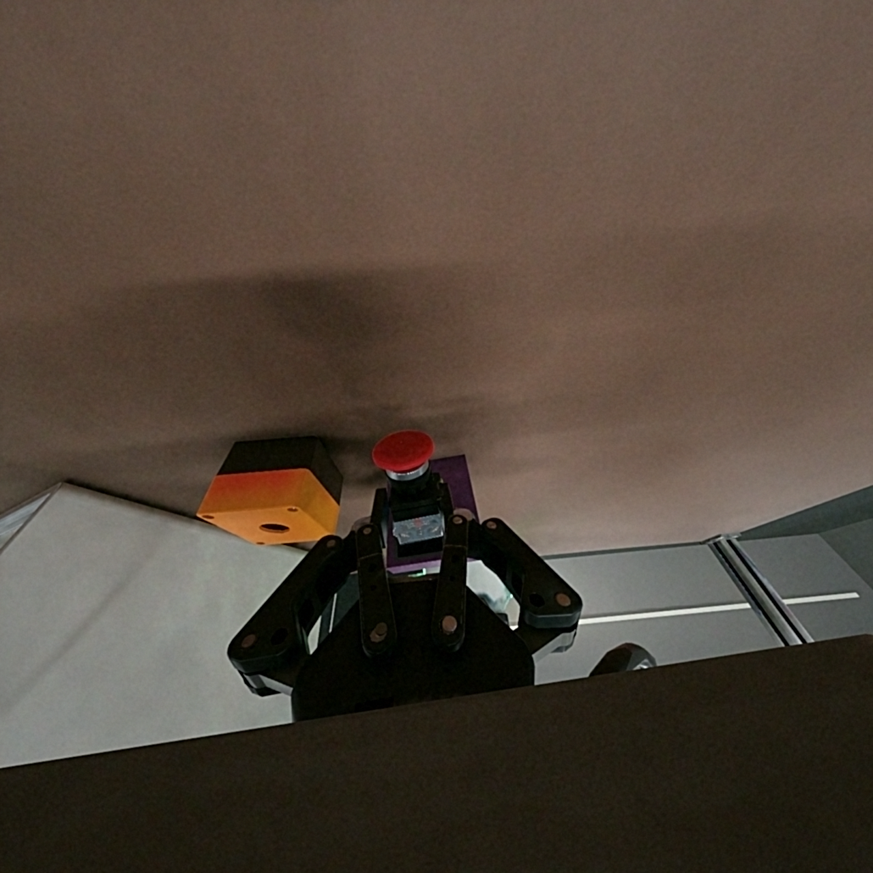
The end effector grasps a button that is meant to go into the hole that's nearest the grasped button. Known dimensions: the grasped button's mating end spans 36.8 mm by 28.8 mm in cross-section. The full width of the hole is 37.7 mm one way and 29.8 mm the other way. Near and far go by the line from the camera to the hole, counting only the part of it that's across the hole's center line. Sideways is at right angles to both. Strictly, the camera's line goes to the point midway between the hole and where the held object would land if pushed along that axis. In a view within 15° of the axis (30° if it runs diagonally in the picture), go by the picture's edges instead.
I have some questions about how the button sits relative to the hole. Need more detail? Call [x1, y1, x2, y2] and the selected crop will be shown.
[260, 390, 470, 600]
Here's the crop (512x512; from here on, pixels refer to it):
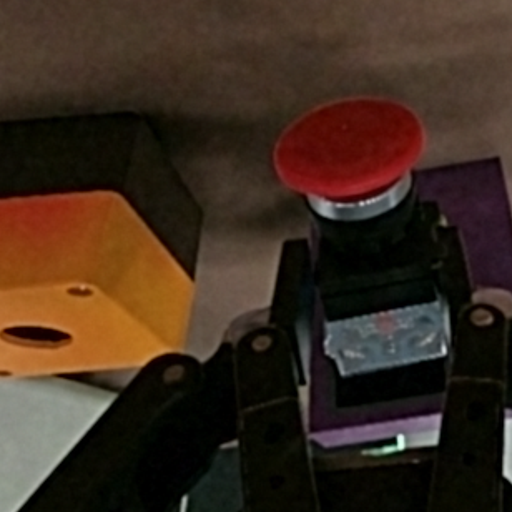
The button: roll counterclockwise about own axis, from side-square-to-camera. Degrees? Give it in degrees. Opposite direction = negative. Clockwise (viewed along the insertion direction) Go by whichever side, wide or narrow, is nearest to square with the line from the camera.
-4
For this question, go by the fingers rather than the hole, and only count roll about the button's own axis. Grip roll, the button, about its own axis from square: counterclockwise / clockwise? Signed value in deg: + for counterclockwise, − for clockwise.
3
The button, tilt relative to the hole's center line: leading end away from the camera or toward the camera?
Toward
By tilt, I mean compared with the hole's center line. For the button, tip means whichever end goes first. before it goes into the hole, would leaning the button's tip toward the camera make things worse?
yes
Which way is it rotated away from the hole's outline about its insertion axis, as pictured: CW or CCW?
CCW
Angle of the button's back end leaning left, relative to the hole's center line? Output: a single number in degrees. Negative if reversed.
-12
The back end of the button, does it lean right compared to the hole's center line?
Yes
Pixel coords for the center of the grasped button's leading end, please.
[390, 332]
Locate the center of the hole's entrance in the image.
[388, 354]
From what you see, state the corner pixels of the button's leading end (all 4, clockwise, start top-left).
[340, 307], [432, 289], [446, 360], [343, 381]
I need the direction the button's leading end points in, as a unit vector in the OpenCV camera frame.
[0.11, 0.84, 0.52]
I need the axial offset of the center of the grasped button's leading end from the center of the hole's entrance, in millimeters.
19.0
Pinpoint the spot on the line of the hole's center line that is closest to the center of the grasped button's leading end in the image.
[377, 336]
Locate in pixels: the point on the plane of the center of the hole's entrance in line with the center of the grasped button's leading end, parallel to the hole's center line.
[400, 350]
